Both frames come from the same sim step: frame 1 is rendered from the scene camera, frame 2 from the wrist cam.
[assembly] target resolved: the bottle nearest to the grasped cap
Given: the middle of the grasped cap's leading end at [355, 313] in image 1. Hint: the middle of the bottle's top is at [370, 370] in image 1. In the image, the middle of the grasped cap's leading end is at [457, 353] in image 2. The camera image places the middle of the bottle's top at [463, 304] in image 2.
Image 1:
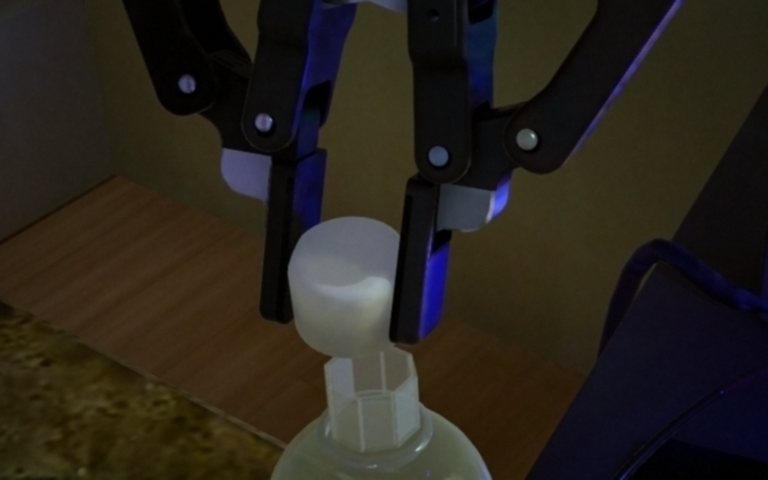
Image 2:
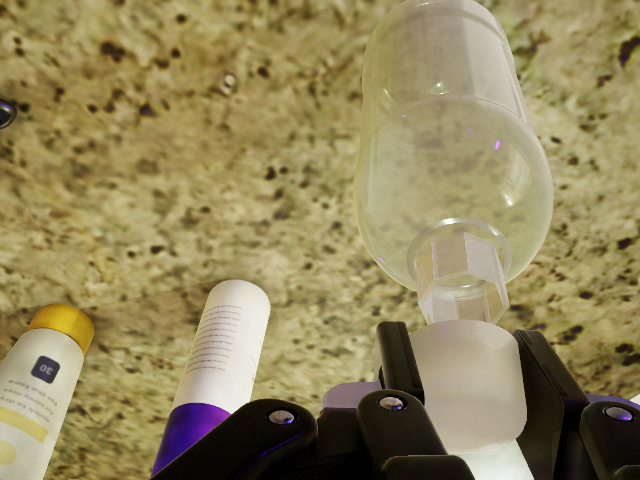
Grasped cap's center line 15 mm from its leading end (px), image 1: [348, 267]
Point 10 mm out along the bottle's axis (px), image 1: [368, 336]
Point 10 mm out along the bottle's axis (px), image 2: [467, 332]
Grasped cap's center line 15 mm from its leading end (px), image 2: [462, 411]
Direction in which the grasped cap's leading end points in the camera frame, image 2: [0.06, -0.75, 0.66]
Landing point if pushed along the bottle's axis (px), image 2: [452, 305]
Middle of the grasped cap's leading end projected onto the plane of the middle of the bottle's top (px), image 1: [359, 370]
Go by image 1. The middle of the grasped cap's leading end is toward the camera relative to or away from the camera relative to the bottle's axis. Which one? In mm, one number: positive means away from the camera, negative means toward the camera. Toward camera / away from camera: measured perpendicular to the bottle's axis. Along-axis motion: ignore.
+0.4
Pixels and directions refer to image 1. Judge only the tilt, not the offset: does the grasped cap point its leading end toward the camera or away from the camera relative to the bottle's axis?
Away
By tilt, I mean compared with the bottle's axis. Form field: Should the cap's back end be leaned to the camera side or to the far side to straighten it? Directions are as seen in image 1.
The back end should be leaned 11° to the far side.
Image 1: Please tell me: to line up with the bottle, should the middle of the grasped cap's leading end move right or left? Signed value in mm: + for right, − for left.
+2.7
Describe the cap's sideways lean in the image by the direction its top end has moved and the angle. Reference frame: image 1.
Left, 3°
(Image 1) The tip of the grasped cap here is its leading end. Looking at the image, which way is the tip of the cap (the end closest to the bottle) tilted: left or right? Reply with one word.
right
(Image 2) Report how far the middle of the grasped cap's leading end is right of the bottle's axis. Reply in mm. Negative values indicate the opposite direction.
-2.7
